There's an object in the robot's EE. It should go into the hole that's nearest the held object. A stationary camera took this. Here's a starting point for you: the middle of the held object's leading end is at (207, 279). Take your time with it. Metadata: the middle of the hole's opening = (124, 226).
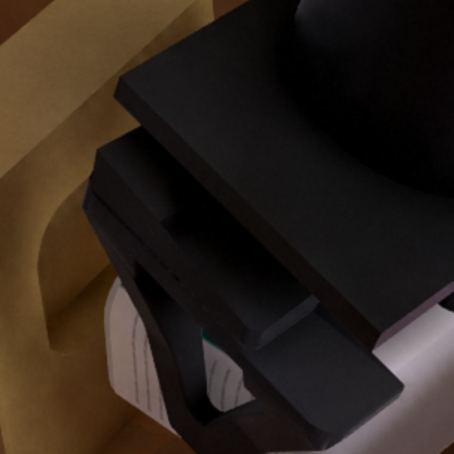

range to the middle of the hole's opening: 48.2 cm
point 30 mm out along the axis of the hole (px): (237, 263)
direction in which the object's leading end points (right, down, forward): [-0.68, -0.42, 0.61]
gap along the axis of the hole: 21 mm

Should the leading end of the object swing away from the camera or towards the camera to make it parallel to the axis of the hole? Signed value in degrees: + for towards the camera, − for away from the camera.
+7

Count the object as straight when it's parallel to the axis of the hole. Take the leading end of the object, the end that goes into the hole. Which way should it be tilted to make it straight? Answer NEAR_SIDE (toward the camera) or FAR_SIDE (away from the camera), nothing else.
NEAR_SIDE

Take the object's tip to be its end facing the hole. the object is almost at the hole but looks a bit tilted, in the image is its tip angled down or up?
its tip is angled up.

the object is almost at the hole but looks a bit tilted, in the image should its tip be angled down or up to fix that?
its tip should be angled down.

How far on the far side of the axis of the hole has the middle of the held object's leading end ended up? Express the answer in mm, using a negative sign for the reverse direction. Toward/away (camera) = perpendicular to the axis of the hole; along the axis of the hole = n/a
+7

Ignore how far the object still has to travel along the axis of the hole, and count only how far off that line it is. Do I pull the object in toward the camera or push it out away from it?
Pull it in toward the camera, 7 mm.

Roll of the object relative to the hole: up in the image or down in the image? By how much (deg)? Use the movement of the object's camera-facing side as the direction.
1° up
